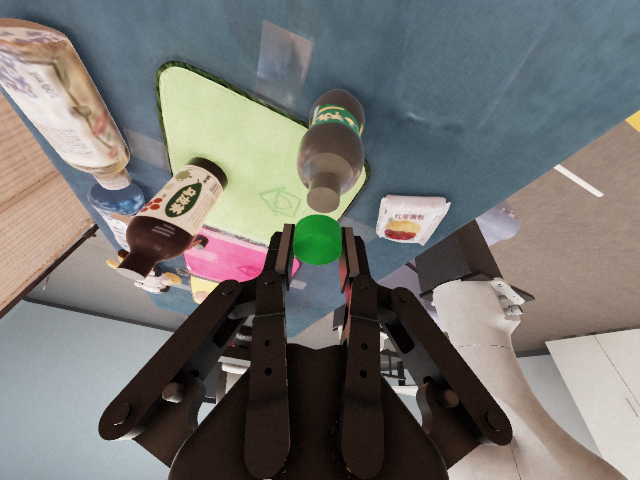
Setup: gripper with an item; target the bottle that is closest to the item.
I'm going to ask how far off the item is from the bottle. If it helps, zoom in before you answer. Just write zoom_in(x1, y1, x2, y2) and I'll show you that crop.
zoom_in(260, 160, 370, 270)
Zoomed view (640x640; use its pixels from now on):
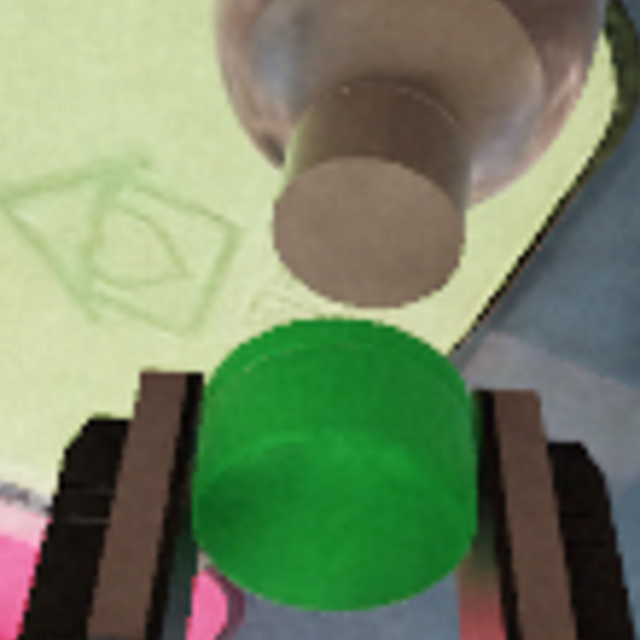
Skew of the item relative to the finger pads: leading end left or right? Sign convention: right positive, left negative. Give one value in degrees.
0
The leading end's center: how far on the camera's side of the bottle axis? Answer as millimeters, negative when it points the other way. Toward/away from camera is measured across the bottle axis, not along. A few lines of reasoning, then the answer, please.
Leading end at (337, 414), bottle at (366, 239)
Gap along the axis ≈ 32.2 mm
Pushed straight on, it lands at (369, 228)
Its miss has a component of 10.7 px closer to the camera
Scale that way ≈ 5.9 px/mm
Offset = 10.7 / 5.9 = 1.8 mm
Answer: 1.8
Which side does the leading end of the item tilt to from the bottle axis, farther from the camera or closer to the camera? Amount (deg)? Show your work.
If it were straight, the item would be seen about 50° from end-on
It's seen about 46° from end-on
Its back end leans 50 - 46 = 4° closer to the camera, so its leading end points farther from the camera
Answer: farther, 4°
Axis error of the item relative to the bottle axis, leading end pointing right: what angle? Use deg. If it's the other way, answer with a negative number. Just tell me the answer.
-6
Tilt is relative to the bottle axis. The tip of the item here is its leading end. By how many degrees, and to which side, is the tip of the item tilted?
6° to the left
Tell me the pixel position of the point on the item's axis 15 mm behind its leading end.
(334, 517)
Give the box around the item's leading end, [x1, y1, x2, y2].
[202, 311, 472, 501]
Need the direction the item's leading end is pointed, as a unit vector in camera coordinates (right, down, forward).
[0.01, -0.74, 0.67]
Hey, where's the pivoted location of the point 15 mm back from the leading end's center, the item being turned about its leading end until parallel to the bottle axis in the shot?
(319, 521)
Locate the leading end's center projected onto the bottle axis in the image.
(335, 424)
